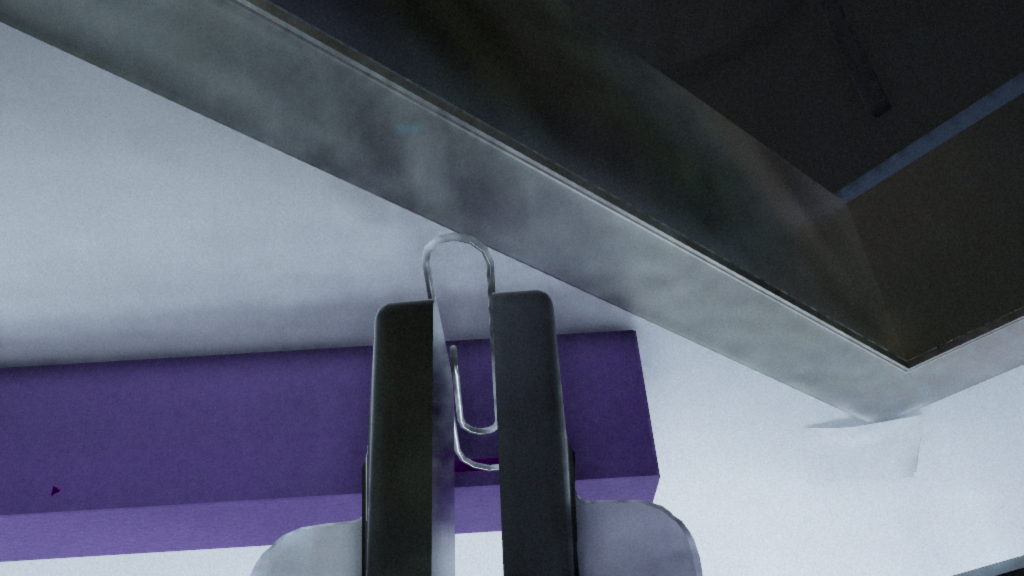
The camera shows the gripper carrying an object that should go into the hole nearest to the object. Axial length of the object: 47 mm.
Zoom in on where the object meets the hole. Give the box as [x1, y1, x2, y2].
[390, 300, 600, 510]
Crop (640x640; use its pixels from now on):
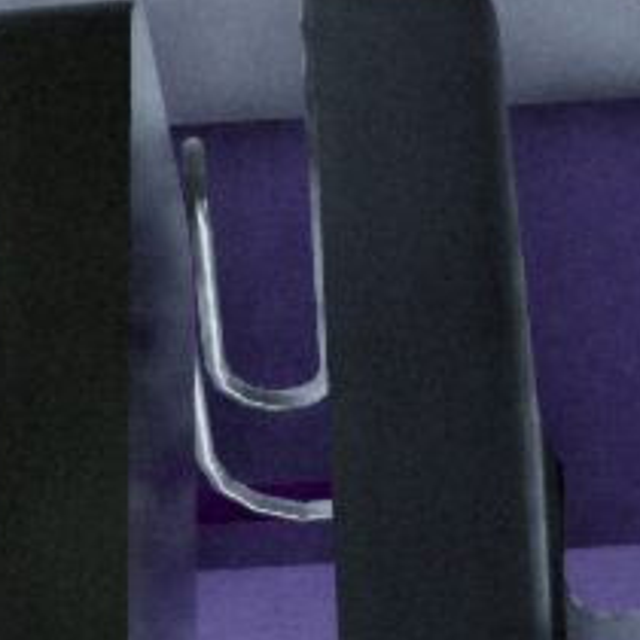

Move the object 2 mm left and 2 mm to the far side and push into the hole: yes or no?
No. Swing the object's rear end 11° to the near side, pivoting on its leading end. Then make that move, and push it straight in.

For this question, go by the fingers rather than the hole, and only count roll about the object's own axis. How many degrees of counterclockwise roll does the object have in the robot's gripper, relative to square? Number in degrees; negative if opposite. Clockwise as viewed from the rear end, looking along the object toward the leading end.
-7

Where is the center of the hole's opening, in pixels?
[257, 503]

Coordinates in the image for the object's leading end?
[301, 517]

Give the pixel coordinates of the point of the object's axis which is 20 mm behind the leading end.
[274, 260]

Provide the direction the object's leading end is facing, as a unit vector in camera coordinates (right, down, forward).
[0.04, 0.73, 0.68]

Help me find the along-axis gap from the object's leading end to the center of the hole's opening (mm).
1 mm

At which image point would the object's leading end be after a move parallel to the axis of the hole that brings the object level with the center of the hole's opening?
[302, 525]

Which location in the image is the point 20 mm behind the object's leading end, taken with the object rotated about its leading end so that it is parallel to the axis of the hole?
[278, 334]

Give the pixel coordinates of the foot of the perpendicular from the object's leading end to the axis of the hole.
[256, 495]
